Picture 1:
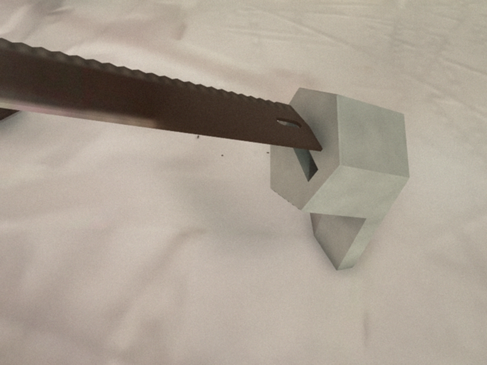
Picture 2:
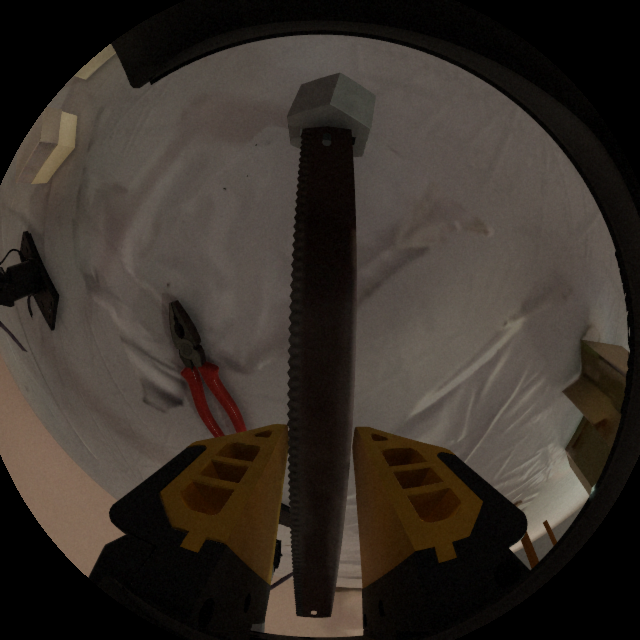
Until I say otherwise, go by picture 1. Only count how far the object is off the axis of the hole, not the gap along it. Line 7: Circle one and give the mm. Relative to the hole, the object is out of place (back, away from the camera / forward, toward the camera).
Forward, toward the camera, 5.1 mm
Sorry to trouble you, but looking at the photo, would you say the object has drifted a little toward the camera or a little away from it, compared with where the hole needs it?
toward
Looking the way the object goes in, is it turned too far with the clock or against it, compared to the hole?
Against it
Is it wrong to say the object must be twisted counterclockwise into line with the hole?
Yes
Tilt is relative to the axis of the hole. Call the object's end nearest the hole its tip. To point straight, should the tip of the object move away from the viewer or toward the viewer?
toward
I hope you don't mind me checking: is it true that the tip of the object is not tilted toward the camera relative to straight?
Yes
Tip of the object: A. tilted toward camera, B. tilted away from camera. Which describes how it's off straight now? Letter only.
B
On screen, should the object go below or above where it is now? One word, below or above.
below
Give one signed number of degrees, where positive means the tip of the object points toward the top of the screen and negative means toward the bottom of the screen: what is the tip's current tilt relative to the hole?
2
